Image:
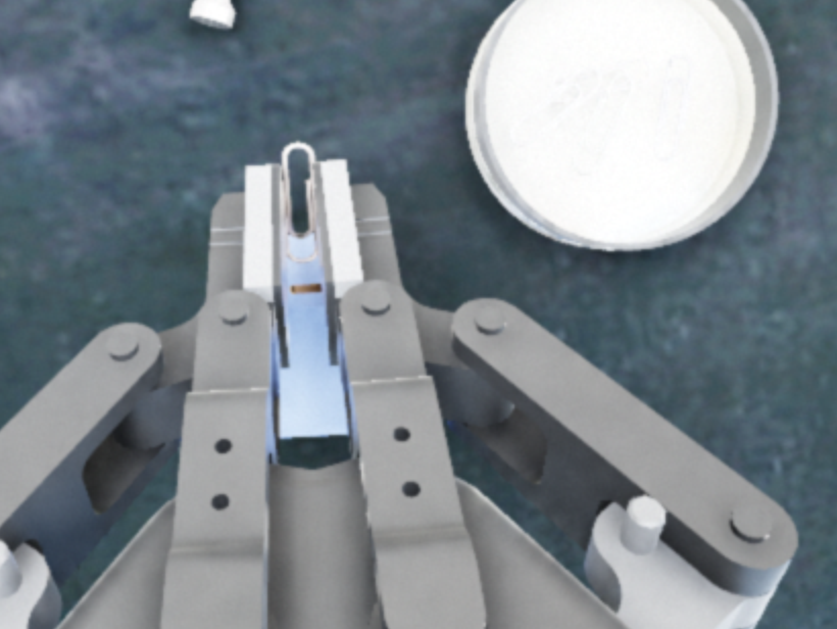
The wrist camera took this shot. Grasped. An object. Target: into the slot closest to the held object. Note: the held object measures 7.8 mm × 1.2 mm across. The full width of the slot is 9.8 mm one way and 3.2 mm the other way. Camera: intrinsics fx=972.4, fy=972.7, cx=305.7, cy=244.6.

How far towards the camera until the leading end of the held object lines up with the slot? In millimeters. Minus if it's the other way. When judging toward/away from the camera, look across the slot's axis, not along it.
1.8
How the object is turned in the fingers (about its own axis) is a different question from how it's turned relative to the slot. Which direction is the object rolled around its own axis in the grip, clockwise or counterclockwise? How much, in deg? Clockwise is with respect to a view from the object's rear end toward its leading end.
0°
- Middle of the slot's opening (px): (313, 288)
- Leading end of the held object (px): (303, 263)
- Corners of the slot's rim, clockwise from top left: (291, 285), (336, 283), (337, 291), (291, 293)
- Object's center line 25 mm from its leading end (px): (295, 157)
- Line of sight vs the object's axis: 59°
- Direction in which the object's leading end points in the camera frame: [0.06, 0.87, 0.50]
